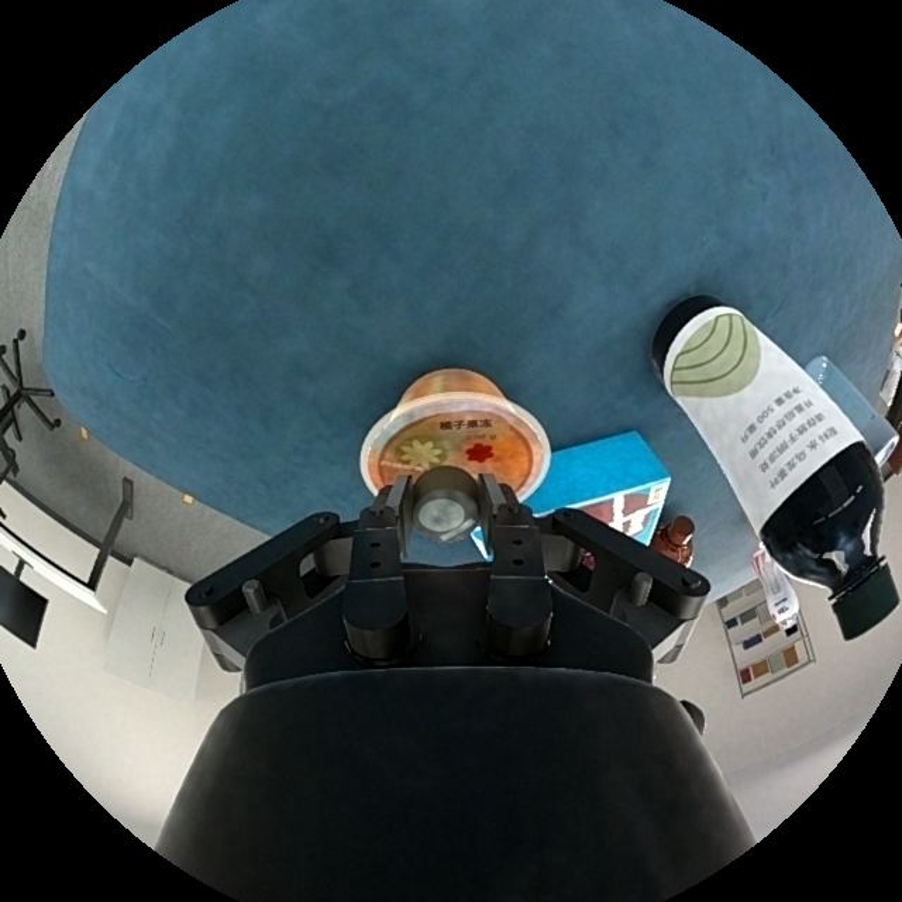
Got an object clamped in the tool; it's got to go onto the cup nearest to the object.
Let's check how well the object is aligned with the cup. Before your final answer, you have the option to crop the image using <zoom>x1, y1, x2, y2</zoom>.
<zoom>260, 250, 660, 650</zoom>
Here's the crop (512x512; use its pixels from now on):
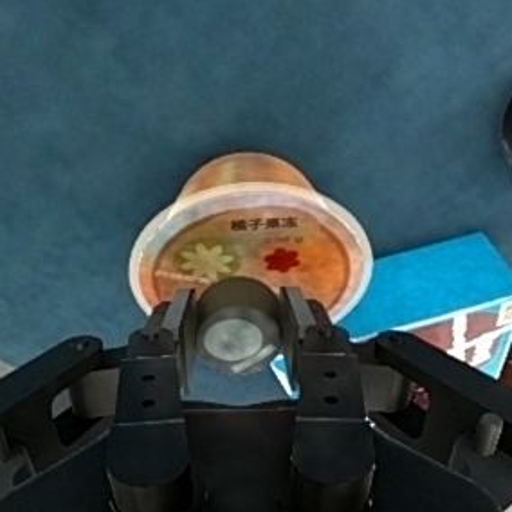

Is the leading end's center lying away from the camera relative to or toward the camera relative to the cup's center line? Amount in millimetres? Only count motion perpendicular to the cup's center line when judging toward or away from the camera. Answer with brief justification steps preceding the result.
Leading end at (238, 312), cup at (249, 287)
Gap along the axis ≈ 11.6 mm
Pushed straight on, it lands at (237, 287)
Its miss has a component of 0.6 px toward the camera
Scale that way ≈ 1.69 px/mm
Offset = 0.6 / 1.69 = 0.4 mm
Answer: 0.4 mm toward

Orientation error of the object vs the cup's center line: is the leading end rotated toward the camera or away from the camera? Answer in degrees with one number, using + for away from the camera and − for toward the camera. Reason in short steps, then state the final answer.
If it were straight, the object would be seen about 54° from end-on
It's seen about 36° from end-on
Its rear end leans 54 - 36 = 18° toward the camera, so its leading end points away from the camera
Answer: 18

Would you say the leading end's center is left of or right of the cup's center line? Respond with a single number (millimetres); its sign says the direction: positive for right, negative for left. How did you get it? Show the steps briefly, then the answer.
Leading end at (238, 312), cup at (249, 287)
Gap along the axis ≈ 11.6 mm
Pushed straight on, it lands at (237, 287)
Its miss has a component of 12.2 px left
Scale that way ≈ 2.66 px/mm
Offset = 12.2 / 2.66 = 4.6 mm
Answer: -4.6
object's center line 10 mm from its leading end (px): (238, 329)
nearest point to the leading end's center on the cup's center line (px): (251, 312)
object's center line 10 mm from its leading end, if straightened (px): (239, 335)
